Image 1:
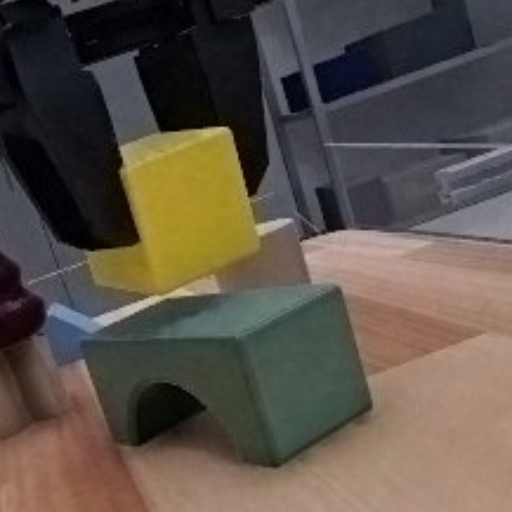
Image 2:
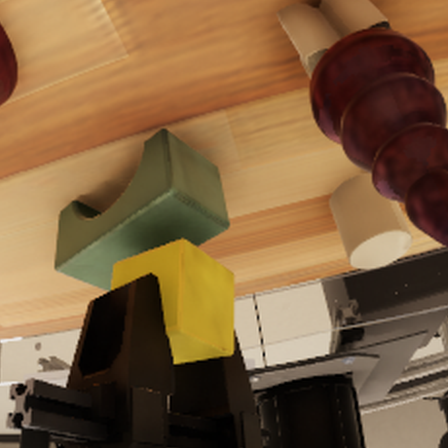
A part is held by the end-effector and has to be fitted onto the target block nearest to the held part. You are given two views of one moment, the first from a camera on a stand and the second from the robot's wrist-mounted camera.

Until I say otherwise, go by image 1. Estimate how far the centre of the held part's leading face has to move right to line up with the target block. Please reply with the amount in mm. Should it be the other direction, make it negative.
+1.0
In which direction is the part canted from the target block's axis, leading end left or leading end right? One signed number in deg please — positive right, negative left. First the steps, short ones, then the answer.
Leading end at [176, 269]
20 mm back along its center line: [154, 186]
If it were straight, that would be at [149, 186]
The difference has a component of 4.6 px right
At about 4.43 px/mm, that's 4.6 / 4.43 = 1.0 mm
Its rear end leans asin(1.0 / 20) = 3° that way, so its leading end points left
Answer: -3
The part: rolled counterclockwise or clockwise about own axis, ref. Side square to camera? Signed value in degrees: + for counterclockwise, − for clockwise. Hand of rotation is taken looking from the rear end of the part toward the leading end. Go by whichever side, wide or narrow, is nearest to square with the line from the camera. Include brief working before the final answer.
Across its leading end, its midline runs from [125, 292] to [224, 246]
Square to the camera, that would run from [116, 286] to [237, 251]
So it's rolled about 31° counterclockwise
Answer: +31
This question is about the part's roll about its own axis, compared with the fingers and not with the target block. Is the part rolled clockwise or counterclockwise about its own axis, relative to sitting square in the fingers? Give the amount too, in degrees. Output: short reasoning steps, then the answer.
Across its leading end, its midline runs from [125, 292] to [224, 246]
Square in the fingers, that would run from [126, 292] to [223, 246]
So it's rolled about 2° clockwise
Answer: 2° clockwise
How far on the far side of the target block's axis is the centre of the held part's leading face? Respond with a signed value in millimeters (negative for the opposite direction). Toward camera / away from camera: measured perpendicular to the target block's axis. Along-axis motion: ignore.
+12.9
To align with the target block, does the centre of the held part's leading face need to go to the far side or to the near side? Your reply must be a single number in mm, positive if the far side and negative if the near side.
-12.9
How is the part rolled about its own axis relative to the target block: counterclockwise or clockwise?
clockwise
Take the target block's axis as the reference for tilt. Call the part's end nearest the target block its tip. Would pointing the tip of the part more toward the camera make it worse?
No
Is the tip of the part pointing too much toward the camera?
No
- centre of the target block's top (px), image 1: [195, 312]
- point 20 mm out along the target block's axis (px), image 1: [167, 226]
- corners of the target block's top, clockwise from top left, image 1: [74, 339], [166, 296], [341, 279], [234, 334]
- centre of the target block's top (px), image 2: [136, 252]
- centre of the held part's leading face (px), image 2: [174, 267]
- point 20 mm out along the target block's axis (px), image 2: [138, 303]
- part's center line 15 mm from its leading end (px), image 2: [172, 309]
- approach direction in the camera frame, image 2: [-0.02, -0.82, 0.57]
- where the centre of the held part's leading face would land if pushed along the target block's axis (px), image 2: [173, 245]
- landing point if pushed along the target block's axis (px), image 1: [187, 304]
